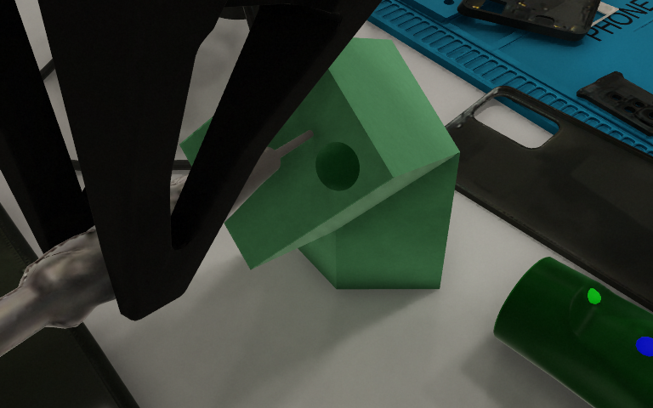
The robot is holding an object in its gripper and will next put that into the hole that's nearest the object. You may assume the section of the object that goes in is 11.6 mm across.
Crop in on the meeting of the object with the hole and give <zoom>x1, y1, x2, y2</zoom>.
<zoom>230, 40, 400, 210</zoom>
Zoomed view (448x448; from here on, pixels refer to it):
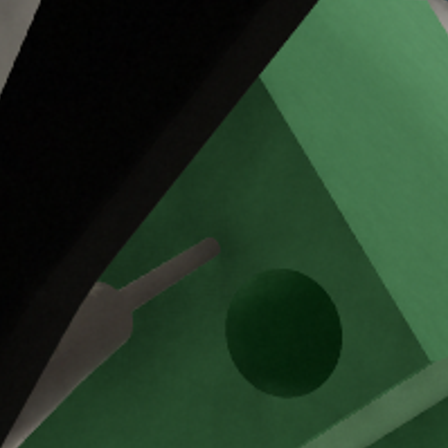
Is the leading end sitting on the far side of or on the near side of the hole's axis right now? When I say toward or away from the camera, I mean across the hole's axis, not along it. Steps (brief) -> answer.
Leading end at (211, 247), hole at (282, 333)
Gap along the axis ≈ 1.1 mm
Pushed straight in, it lands at (216, 246)
Its miss has a component of 43.7 px to the far side
Scale that way ≈ 8.99 px/mm
Offset = 43.7 / 8.99 = 4.9 mm
=> far side
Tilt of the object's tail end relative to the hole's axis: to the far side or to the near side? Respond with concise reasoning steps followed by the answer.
Leading end at (211, 247)
20 mm back along its center line: (90, 322)
If it were straight, that would be at (101, 268)
The difference has a component of 28.1 px to the far side
At about 9.42 px/mm, that's 28.1 / 9.42 = 3.0 mm
Its tail end leans asin(3.0 / 20) = 9° that way, so its leading end points to the near side
=> far side
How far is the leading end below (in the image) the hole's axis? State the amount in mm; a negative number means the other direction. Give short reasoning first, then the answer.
Leading end at (211, 247), hole at (282, 333)
Gap along the axis ≈ 1.1 mm
Pushed straight in, it lands at (216, 246)
Its miss has a component of 100.5 px toward the top of the picture
Scale that way ≈ 10.25 px/mm
Offset = 100.5 / 10.25 = 9.8 mm
=> -9.8
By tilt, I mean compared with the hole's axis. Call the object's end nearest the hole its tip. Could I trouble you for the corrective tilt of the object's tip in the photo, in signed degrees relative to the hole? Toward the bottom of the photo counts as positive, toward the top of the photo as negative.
+13°
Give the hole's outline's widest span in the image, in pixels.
130
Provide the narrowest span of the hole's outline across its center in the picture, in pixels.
115
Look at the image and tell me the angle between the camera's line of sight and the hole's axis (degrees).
28
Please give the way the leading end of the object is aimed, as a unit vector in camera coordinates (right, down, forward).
[0.53, -0.41, 0.74]
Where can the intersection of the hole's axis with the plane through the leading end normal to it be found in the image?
(277, 335)
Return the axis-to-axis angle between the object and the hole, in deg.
16
